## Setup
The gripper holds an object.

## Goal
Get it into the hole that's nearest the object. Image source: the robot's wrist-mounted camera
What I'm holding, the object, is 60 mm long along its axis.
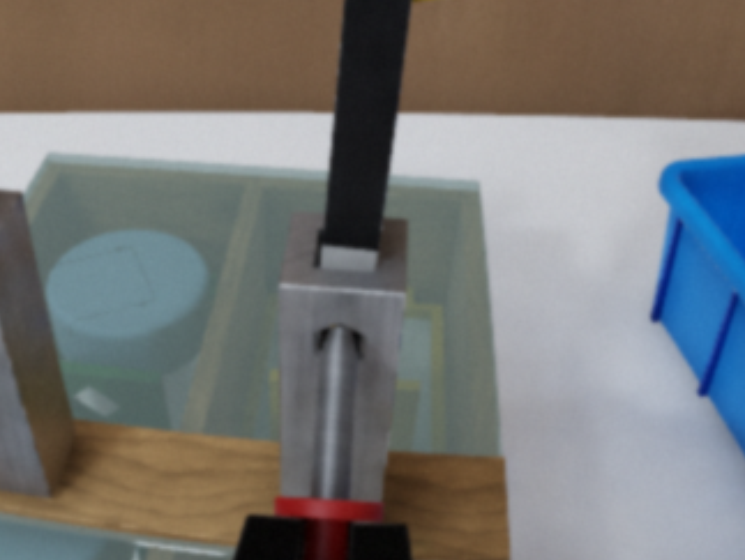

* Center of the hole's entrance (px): (339, 344)
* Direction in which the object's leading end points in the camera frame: [0.07, -0.93, 0.35]
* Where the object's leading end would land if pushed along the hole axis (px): (341, 315)

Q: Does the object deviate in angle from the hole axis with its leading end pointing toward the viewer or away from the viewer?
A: Toward

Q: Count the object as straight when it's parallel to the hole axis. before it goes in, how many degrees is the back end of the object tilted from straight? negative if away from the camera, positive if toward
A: -35°

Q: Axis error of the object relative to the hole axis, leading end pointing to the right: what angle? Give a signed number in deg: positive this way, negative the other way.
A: -3

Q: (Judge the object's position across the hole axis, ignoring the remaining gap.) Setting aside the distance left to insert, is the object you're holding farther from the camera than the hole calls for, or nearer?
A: Nearer
